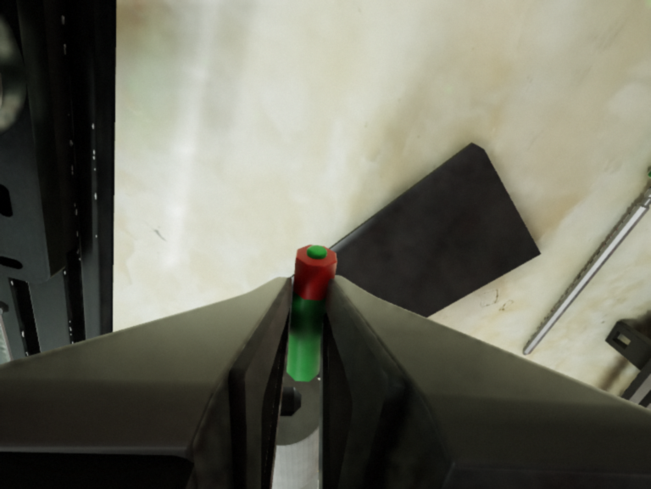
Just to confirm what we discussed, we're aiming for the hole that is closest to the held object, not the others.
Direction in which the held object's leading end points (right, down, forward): [-0.12, 0.87, 0.47]
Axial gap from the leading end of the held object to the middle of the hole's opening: 27.3 mm
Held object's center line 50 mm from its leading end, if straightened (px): (303, 256)
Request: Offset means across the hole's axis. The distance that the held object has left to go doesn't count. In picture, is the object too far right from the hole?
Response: Yes
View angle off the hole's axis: 31°
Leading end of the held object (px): (302, 367)
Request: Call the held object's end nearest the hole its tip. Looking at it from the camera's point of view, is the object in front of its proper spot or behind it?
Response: front
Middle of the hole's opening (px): (286, 400)
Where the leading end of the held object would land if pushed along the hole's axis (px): (302, 409)
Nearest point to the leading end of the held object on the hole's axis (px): (284, 359)
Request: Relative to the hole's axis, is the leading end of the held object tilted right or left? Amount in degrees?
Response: Left, 5°
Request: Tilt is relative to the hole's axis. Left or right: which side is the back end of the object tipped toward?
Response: Right
